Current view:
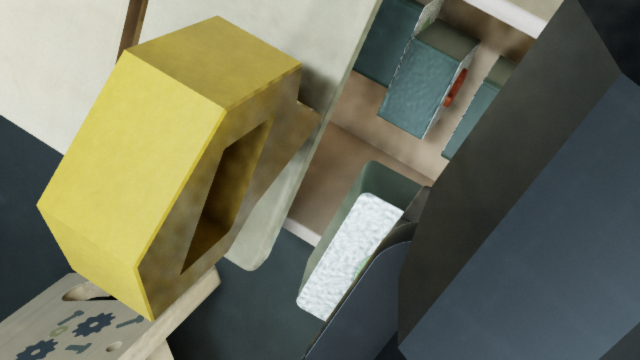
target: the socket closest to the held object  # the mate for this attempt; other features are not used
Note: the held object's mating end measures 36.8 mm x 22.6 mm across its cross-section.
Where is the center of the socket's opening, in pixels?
[227, 194]

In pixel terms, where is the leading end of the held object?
[330, 229]

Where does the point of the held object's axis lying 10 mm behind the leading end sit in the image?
[365, 246]

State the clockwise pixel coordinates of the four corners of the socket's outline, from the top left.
[223, 149], [276, 112], [230, 229], [178, 276]

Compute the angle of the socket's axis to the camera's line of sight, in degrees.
75

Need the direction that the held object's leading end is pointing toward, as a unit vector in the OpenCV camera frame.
[-0.89, -0.46, -0.07]

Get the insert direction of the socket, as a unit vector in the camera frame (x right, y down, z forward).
[-0.85, -0.50, 0.16]

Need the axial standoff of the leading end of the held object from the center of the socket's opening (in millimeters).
26.3

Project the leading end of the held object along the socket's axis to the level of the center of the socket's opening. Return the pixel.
[244, 176]

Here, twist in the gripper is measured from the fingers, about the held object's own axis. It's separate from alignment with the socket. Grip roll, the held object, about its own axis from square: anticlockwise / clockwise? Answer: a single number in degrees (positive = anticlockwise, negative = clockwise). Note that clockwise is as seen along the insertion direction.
-9

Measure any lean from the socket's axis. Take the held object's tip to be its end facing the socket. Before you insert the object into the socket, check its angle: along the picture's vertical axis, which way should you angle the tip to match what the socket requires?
Up

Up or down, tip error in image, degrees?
Down 4°

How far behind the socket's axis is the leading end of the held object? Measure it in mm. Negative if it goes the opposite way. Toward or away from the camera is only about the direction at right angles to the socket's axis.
5.0

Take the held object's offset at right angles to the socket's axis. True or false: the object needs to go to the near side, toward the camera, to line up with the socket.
True

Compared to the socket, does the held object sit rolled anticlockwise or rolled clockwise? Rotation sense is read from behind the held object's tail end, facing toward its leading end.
Clockwise

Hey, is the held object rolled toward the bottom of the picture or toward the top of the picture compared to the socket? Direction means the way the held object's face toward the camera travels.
Up

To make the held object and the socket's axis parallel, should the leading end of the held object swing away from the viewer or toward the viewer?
Away

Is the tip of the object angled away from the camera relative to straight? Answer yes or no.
no

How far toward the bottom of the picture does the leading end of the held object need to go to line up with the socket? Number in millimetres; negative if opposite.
6.1

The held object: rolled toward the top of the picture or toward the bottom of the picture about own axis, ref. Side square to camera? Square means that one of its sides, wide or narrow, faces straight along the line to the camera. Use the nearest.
Down

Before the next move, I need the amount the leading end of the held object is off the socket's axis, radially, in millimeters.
7.9
